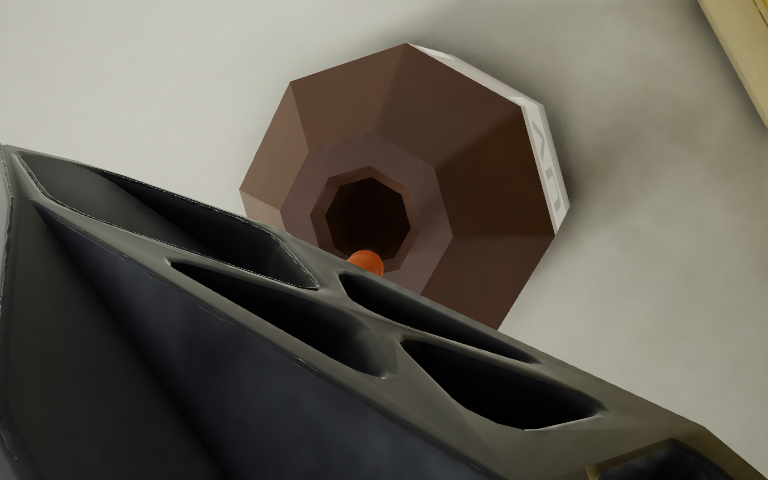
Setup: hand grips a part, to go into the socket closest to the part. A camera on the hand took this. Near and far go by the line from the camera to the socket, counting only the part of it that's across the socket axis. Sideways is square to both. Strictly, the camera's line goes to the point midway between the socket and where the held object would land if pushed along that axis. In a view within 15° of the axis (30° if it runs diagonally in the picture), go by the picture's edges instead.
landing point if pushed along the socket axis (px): (381, 257)
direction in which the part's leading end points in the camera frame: [0.28, -0.16, 0.95]
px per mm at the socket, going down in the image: 7.7
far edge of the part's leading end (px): (356, 272)
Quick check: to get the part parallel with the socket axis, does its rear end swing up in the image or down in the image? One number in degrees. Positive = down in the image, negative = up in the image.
0
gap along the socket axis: 5.0 mm
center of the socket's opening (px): (363, 223)
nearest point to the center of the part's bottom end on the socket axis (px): (351, 229)
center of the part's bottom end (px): (370, 265)
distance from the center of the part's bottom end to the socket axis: 5.1 mm
